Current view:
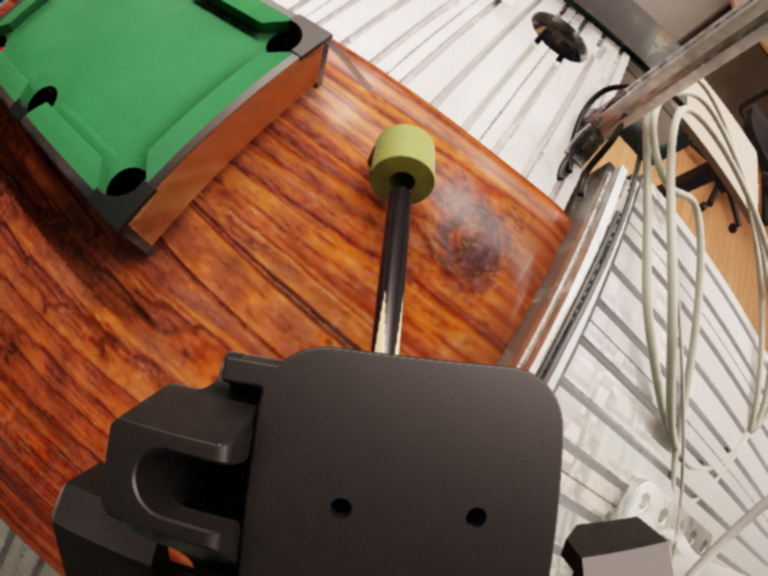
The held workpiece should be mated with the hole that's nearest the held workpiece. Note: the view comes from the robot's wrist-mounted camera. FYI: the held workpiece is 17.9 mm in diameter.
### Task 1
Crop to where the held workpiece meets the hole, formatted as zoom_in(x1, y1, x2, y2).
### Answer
zoom_in(350, 170, 450, 270)
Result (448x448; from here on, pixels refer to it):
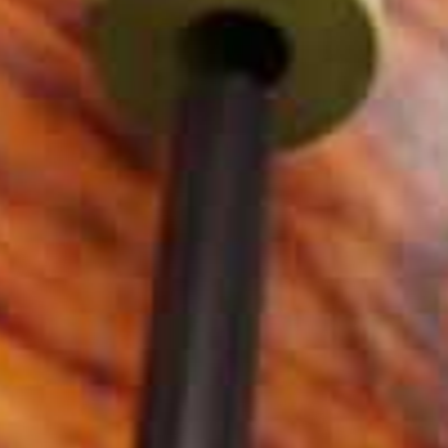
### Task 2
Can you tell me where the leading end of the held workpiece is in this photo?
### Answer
(225, 100)
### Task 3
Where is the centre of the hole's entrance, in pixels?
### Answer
(233, 53)
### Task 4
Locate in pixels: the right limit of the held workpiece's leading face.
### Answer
(270, 104)
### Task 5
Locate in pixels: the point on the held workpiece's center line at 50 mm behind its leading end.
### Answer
(204, 320)
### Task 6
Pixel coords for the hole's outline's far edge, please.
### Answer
(229, 96)
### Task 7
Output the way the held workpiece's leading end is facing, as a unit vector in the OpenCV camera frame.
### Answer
[0.09, -0.81, 0.58]
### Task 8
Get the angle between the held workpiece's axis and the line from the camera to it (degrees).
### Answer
41 degrees
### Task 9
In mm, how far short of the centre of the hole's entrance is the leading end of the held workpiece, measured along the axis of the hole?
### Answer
9 mm
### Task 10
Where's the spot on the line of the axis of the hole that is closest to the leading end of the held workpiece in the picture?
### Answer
(230, 87)
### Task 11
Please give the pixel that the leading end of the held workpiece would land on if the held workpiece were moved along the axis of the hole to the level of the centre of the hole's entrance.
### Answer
(228, 65)
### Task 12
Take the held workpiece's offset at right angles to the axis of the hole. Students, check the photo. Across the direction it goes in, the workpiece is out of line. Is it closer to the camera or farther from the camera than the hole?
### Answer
Farther
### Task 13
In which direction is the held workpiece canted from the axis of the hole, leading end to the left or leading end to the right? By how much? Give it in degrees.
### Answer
0 degrees
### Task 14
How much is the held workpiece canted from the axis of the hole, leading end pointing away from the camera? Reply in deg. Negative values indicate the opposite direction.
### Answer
1
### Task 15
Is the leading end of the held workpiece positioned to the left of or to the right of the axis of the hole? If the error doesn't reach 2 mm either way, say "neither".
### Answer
neither
